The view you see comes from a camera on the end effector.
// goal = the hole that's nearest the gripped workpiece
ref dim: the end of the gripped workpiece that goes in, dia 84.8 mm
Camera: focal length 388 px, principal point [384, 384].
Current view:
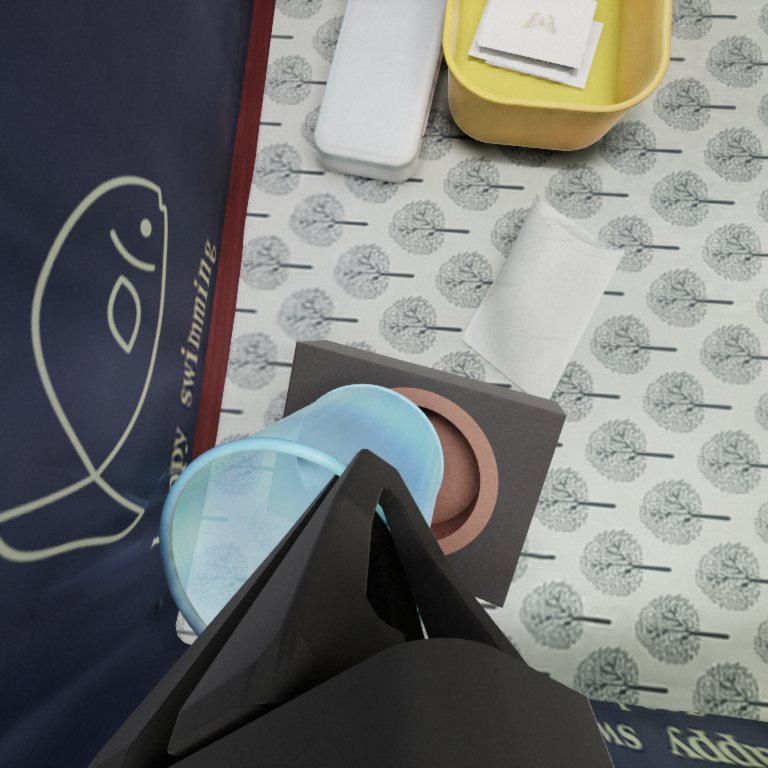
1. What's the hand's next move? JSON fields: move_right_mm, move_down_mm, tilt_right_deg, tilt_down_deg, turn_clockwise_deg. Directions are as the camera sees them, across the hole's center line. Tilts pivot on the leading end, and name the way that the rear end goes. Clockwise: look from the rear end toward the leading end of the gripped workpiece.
{"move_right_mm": 16.4, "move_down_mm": 16.3, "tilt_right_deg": -3, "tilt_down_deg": -4, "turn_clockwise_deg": 0}
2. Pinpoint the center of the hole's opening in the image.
[406, 475]
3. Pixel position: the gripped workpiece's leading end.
[366, 458]
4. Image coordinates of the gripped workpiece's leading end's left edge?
[296, 453]
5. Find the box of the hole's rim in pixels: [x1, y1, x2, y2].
[340, 404, 480, 543]
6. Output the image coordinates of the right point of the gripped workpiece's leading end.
[444, 464]
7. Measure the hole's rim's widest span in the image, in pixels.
147 px
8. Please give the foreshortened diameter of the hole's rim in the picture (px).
132 px
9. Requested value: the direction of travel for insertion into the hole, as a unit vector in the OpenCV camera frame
[0.30, -0.13, 0.94]
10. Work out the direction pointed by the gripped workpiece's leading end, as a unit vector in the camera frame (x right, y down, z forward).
[0.24, -0.20, 0.95]
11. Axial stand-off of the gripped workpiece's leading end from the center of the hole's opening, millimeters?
24.1 mm
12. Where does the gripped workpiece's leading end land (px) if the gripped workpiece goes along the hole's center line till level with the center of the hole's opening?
[380, 446]
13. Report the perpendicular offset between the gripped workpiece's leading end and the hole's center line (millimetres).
23.1 mm
